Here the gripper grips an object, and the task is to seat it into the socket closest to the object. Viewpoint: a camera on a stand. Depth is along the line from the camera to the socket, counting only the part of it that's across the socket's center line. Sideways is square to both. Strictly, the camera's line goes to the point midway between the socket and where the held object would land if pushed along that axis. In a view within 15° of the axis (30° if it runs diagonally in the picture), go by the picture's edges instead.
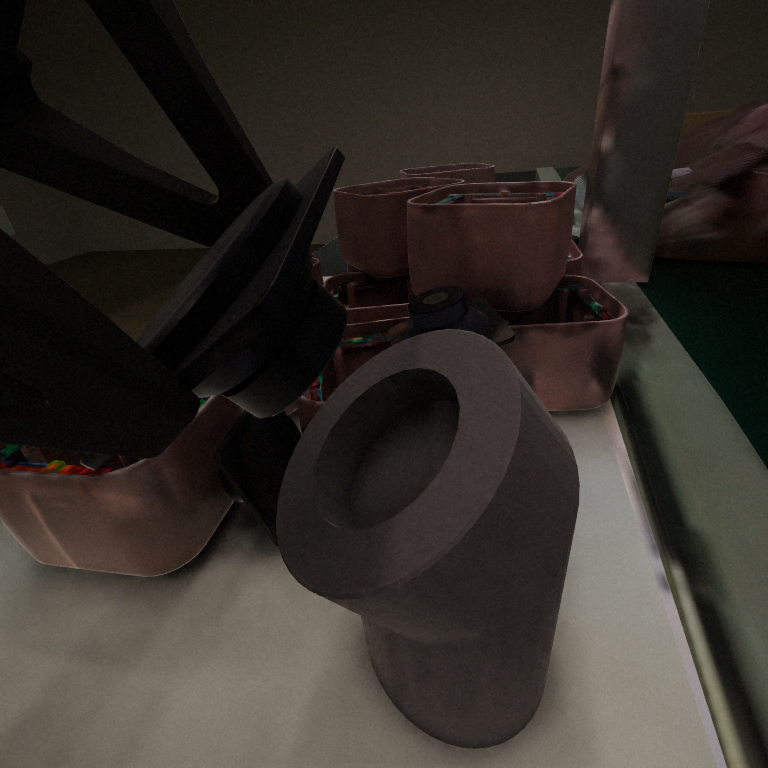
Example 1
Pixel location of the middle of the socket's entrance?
(379, 440)

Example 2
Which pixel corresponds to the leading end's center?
(300, 360)

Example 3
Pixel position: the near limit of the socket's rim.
(429, 484)

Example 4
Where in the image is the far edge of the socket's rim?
(345, 410)

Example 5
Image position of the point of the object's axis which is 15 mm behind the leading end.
(238, 312)

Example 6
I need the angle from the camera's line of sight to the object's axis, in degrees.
71

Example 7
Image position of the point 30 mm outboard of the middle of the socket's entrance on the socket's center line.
(288, 363)

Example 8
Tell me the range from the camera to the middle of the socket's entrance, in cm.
10.5 cm

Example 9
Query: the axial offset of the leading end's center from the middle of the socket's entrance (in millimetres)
29.3

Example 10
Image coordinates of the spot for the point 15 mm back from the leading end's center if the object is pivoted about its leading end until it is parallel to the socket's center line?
(241, 309)

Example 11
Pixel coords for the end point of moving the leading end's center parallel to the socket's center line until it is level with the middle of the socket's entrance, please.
(389, 437)

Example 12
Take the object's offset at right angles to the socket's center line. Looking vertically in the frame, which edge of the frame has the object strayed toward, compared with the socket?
The top edge

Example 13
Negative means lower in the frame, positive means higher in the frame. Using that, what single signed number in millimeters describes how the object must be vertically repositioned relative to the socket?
-2.1 mm

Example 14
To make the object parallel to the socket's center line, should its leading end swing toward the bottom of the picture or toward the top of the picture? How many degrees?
3° down

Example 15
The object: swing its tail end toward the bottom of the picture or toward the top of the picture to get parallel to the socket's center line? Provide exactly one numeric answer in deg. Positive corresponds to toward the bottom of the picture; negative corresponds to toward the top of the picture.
-3

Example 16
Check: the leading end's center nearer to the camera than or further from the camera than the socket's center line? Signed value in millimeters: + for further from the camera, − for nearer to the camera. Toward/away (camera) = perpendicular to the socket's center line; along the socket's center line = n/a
-1.9

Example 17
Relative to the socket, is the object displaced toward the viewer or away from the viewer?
Toward the viewer

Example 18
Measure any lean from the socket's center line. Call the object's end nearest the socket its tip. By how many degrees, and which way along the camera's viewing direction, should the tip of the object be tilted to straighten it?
3° away from the camera

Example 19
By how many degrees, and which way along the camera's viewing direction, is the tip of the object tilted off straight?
3° toward the camera

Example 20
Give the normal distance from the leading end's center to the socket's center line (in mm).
2.8
